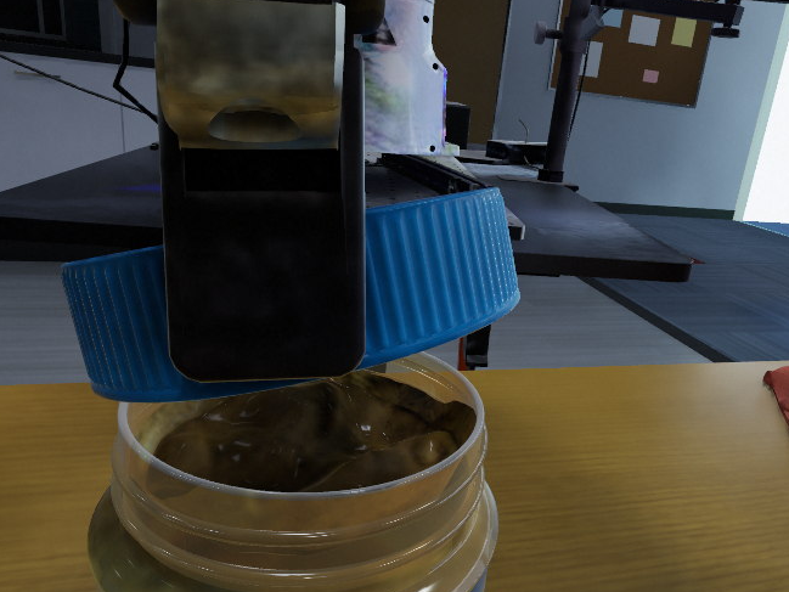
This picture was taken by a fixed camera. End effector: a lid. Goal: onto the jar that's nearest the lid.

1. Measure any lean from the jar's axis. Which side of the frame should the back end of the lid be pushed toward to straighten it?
Right

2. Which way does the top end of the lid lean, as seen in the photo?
Left

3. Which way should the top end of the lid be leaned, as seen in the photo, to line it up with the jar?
Right

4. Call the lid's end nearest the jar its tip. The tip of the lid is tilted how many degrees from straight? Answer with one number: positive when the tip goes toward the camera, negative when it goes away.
+11.0°

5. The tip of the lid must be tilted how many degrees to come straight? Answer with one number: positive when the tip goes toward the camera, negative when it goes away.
-11.0°

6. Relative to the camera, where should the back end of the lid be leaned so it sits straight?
Toward the camera
